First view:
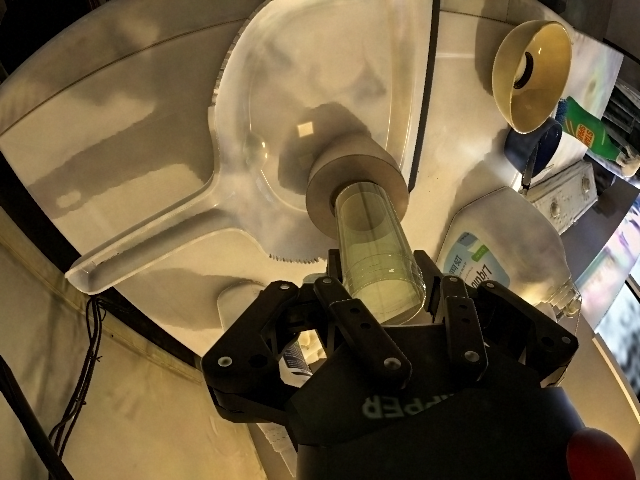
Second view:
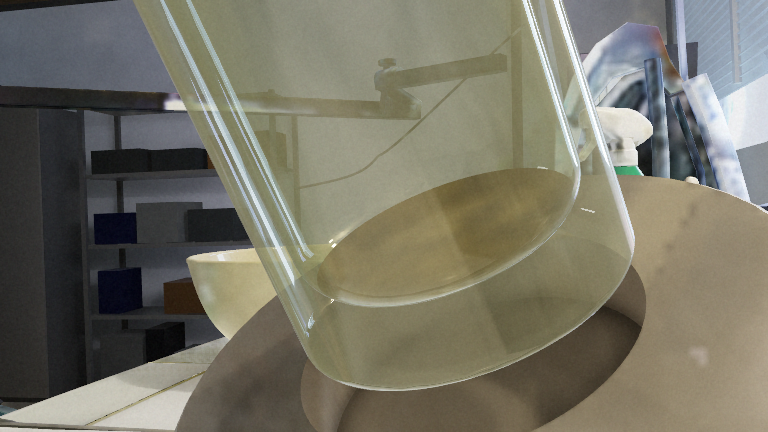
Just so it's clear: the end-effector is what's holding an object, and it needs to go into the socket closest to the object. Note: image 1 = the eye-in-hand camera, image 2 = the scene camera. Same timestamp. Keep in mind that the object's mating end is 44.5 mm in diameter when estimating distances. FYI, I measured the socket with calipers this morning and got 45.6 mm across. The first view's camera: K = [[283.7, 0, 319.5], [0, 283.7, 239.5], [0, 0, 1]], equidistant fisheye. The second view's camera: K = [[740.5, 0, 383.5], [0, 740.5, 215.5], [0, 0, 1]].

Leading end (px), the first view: (362, 206)
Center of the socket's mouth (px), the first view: (357, 203)
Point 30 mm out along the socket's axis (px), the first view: (359, 225)
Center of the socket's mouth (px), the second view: (463, 327)
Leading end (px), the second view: (466, 290)
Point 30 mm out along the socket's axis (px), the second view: (380, 116)
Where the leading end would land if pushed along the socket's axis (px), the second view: (473, 309)
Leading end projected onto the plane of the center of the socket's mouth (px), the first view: (362, 204)
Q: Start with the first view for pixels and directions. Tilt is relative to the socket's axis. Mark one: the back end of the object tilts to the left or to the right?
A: right
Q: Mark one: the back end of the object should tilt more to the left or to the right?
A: left
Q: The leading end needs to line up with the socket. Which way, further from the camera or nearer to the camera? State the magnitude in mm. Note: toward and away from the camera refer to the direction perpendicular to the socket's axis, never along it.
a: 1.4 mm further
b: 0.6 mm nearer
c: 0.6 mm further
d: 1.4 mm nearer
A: d
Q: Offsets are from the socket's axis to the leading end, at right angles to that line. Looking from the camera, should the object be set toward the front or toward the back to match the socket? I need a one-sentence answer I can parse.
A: It should be set toward the front.
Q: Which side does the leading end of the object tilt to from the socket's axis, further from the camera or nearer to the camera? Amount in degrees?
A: Further, 1.3°
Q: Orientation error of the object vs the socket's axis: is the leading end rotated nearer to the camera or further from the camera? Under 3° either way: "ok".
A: ok
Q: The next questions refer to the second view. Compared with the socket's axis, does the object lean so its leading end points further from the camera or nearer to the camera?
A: Nearer
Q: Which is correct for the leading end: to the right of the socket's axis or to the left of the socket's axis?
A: Right
